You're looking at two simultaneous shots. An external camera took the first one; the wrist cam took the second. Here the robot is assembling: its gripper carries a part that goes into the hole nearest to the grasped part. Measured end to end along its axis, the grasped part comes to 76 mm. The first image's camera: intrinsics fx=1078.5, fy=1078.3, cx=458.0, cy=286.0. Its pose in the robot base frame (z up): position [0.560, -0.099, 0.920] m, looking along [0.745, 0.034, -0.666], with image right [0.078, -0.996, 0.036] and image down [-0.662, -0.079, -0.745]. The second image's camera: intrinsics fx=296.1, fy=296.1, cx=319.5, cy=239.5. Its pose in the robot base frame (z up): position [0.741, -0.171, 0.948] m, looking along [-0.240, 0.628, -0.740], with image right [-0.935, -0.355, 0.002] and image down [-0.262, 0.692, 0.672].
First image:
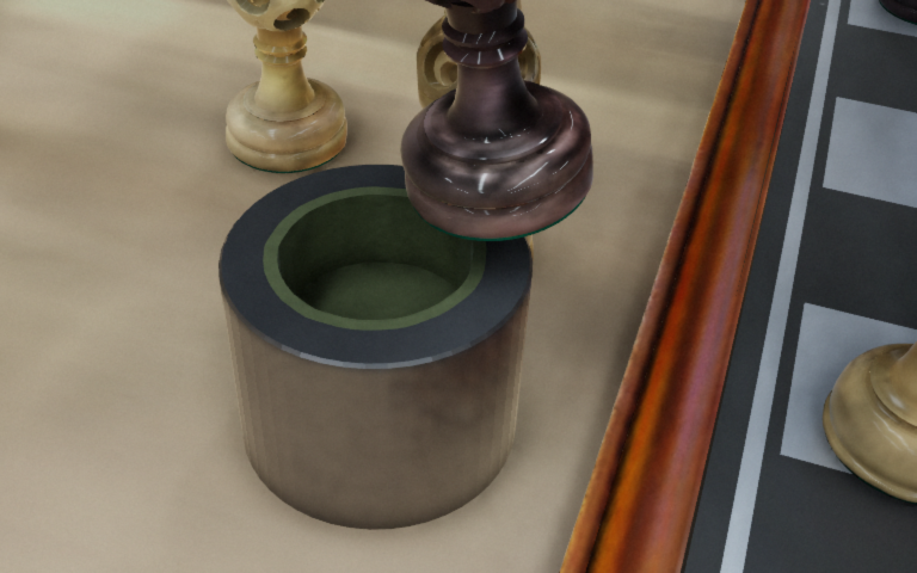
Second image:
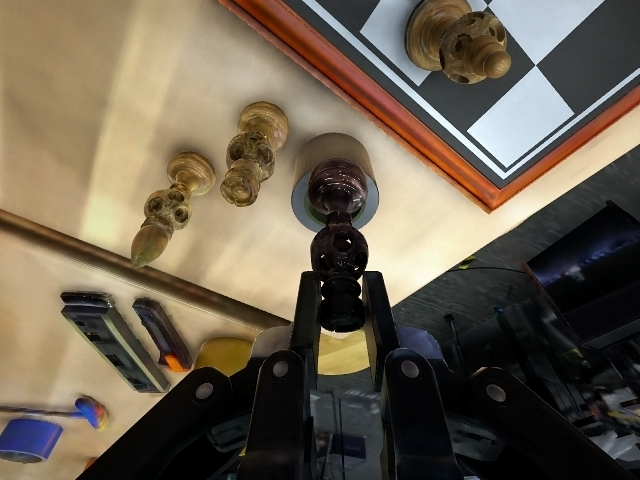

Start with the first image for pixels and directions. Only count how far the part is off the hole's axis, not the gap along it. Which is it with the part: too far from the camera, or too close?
Too far from the camera, 6 mm.
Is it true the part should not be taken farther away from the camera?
Yes
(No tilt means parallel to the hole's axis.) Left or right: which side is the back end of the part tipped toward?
Left
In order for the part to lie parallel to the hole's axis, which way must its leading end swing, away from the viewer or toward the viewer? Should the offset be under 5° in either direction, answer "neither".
neither
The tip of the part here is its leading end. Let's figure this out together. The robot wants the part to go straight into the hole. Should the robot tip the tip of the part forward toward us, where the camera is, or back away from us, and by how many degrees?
Forward toward us, 2 degrees.
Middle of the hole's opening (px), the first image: (377, 253)
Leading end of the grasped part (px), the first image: (501, 181)
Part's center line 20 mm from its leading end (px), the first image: (490, 77)
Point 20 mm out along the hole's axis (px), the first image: (375, 153)
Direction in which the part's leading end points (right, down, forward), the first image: [0.11, 0.72, 0.68]
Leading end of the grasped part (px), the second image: (337, 182)
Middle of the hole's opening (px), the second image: (335, 203)
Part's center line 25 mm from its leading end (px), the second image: (338, 217)
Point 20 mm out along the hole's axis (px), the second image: (336, 225)
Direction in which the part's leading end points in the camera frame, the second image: [0.01, -0.78, 0.63]
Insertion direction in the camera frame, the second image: [0.00, -0.67, 0.74]
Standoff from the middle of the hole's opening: 11 mm
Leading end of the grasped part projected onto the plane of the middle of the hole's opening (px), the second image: (336, 171)
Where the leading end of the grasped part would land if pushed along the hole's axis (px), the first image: (497, 234)
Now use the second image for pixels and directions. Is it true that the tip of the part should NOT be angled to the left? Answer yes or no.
no
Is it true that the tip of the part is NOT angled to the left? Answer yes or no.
yes
